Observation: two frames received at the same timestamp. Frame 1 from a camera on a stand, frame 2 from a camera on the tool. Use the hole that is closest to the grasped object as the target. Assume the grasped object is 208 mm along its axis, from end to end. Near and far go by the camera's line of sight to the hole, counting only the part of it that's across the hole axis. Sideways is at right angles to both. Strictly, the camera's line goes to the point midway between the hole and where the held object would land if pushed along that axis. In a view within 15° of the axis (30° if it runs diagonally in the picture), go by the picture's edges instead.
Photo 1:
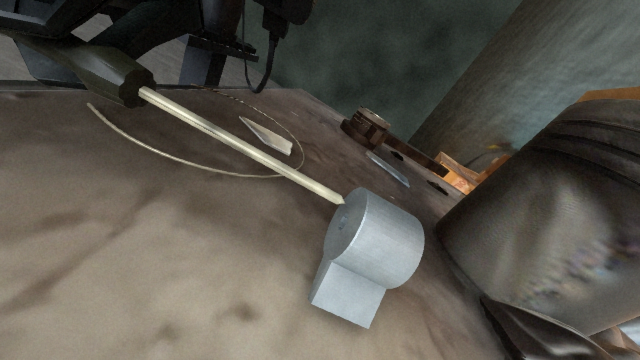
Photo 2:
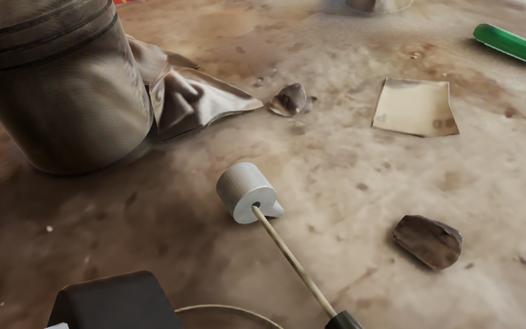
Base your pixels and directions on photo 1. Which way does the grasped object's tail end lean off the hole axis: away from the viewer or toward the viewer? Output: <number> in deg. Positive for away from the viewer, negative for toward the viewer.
-1

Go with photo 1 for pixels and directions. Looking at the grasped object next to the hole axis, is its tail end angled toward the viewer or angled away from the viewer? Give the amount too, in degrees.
Toward, 1°

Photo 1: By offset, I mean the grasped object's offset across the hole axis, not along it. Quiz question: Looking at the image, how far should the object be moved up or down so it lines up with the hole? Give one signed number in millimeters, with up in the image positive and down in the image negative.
-7 mm

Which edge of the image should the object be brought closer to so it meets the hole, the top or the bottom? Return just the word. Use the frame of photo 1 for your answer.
bottom
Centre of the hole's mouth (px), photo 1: [343, 221]
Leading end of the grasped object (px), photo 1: [345, 203]
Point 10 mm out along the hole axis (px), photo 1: [321, 210]
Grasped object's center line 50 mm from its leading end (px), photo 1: [225, 137]
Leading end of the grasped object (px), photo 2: [252, 205]
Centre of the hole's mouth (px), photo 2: [255, 205]
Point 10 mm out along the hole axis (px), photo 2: [263, 217]
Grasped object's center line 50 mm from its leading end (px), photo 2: [299, 269]
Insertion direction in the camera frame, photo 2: [-0.50, -0.60, 0.63]
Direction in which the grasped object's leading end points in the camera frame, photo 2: [-0.51, -0.59, 0.63]
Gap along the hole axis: 3 mm
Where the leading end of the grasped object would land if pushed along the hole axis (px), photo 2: [249, 202]
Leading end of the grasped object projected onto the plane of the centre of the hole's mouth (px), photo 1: [351, 206]

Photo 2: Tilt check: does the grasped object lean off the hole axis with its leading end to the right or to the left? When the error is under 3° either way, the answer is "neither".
neither
